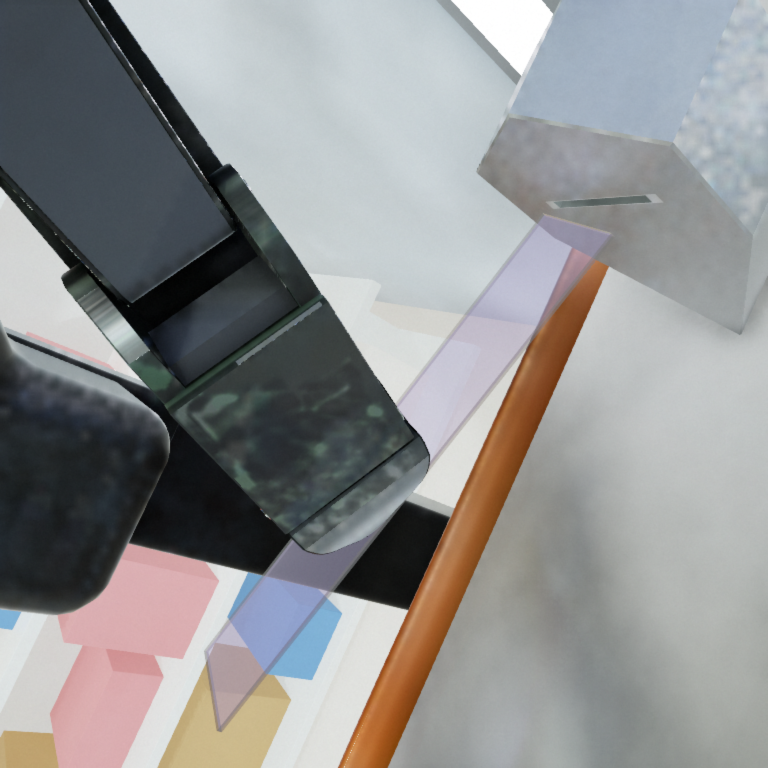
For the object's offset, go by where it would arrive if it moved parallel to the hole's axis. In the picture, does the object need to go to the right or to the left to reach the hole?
It needs to go to the right.
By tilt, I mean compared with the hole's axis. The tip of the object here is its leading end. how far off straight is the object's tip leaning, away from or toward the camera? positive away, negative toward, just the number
-7°
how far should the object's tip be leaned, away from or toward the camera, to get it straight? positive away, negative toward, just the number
+7°
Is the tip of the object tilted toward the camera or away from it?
toward
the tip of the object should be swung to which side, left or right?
left
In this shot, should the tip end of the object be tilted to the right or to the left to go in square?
It should be tilted to the left.
